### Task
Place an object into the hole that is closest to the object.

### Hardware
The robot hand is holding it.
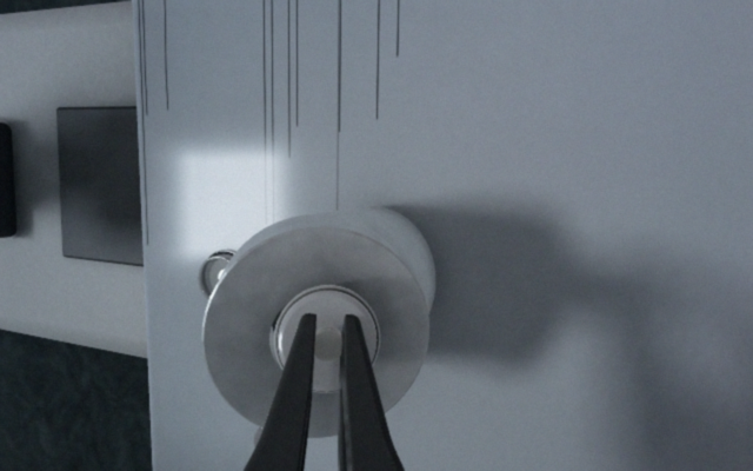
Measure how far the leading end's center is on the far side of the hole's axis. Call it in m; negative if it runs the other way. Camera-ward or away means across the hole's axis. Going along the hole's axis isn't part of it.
-0.0037
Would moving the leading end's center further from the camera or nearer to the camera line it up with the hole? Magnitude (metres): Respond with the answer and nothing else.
0.0037 m further
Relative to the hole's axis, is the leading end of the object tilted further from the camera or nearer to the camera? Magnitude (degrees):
16.4° further
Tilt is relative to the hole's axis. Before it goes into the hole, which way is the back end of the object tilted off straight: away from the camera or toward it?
The back end is tilted 16.4° toward the camera.
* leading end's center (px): [327, 336]
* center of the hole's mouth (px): [320, 338]
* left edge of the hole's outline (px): [269, 346]
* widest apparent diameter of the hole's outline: 100 px
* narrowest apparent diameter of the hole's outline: 91 px
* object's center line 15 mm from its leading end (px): [328, 345]
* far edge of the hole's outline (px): [325, 382]
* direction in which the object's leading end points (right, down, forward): [-0.11, 0.07, 0.99]
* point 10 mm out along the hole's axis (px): [321, 353]
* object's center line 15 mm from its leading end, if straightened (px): [331, 360]
